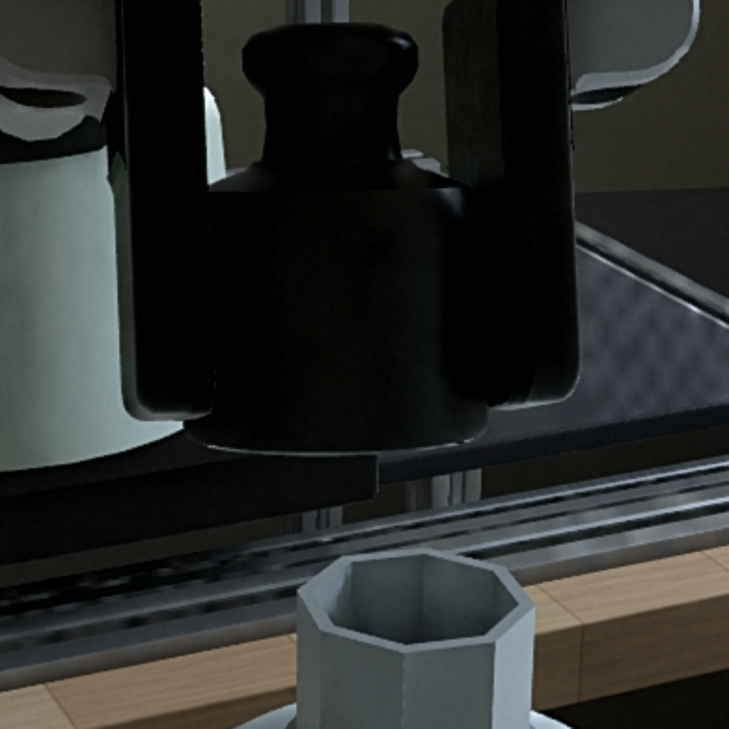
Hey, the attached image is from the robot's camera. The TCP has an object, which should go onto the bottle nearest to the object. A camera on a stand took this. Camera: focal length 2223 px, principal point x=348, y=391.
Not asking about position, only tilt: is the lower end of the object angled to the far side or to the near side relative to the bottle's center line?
near side
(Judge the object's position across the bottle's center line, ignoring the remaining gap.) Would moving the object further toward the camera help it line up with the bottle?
No
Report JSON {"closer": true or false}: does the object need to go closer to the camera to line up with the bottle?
{"closer": false}
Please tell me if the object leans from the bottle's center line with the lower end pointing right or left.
right
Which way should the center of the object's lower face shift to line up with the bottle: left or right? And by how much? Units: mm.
right, 7.6 mm
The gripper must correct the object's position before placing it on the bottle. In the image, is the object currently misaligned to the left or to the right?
To the left
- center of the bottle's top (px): x=415, y=597
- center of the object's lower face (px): x=336, y=436
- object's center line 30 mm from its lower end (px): x=331, y=101
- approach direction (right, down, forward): [-0.01, 0.93, 0.36]
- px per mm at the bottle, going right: 10.6
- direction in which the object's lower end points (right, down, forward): [0.02, 0.99, 0.11]
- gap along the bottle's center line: 18.0 mm
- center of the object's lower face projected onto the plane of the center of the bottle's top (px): x=334, y=616
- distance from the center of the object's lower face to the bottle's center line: 8.7 mm
